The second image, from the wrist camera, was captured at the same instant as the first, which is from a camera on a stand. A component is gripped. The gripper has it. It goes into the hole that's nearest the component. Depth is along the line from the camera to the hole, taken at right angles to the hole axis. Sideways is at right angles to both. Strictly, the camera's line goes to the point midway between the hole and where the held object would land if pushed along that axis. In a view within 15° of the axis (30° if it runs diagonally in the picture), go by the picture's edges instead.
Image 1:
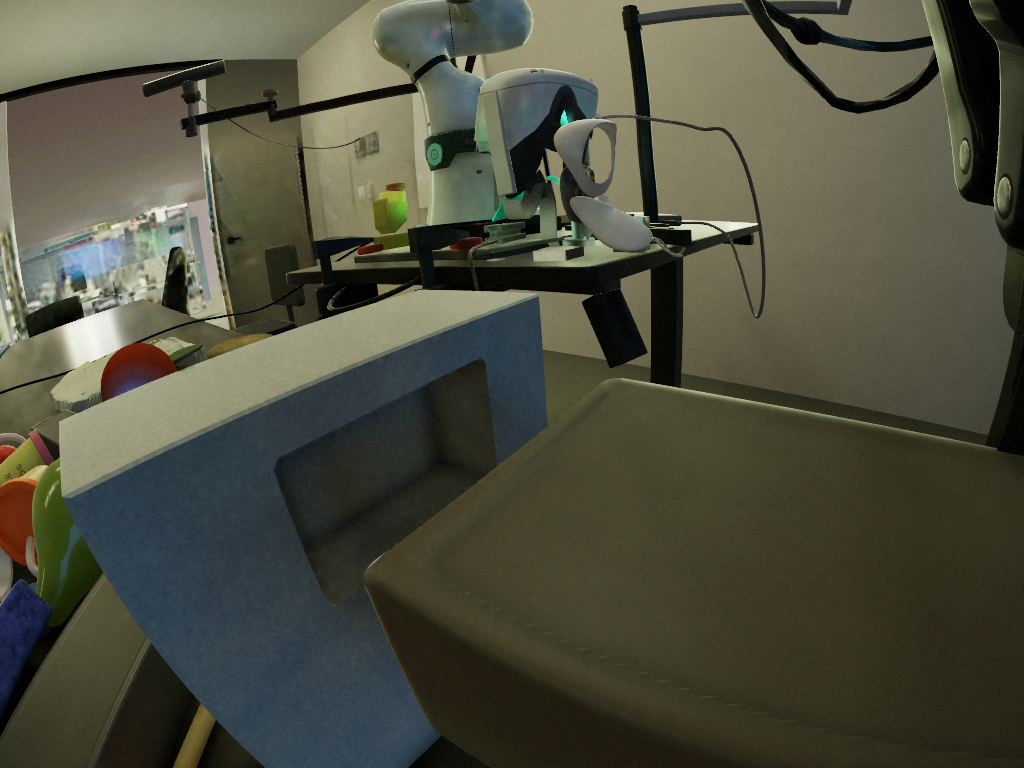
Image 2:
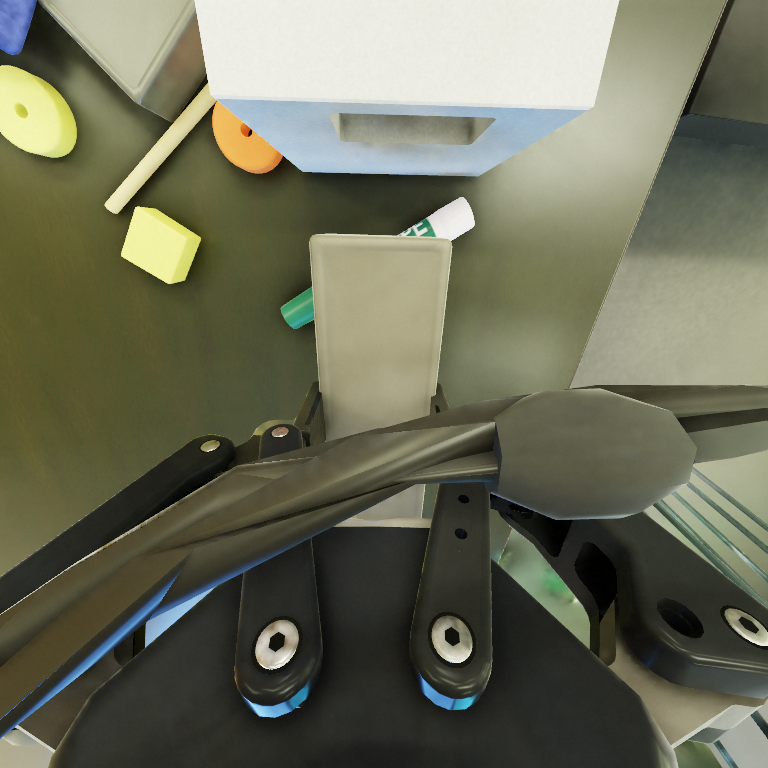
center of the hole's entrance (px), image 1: (410, 475)
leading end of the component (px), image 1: (523, 538)
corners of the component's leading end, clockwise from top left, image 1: (349, 565), (605, 372), (604, 521), (422, 721)
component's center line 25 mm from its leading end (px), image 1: (718, 607)
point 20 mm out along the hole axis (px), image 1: (498, 509)
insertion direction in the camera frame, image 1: [-0.81, -0.15, 0.57]
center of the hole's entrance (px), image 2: (409, 131)
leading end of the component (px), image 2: (381, 235)
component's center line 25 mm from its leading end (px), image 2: (379, 306)
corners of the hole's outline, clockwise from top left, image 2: (328, 112), (497, 117), (470, 145), (340, 141)
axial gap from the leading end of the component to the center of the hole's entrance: 31.1 mm
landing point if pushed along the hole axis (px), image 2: (383, 125)
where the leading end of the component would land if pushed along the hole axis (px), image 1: (368, 473)
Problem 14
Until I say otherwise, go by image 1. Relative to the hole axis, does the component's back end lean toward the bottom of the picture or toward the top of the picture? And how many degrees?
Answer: 1° down
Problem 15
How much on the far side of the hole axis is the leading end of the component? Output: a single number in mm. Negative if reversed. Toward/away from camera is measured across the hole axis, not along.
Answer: -9.6
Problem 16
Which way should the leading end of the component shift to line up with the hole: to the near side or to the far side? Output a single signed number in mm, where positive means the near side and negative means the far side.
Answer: -9.6
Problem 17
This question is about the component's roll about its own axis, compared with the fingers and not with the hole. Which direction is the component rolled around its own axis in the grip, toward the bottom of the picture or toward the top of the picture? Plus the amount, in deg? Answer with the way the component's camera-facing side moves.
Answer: 1° down
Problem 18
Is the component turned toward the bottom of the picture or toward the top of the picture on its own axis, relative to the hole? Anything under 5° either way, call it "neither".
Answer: neither
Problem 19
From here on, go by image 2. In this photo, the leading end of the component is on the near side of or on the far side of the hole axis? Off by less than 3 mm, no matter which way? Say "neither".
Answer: near side
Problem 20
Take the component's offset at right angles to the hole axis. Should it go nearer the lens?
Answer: No
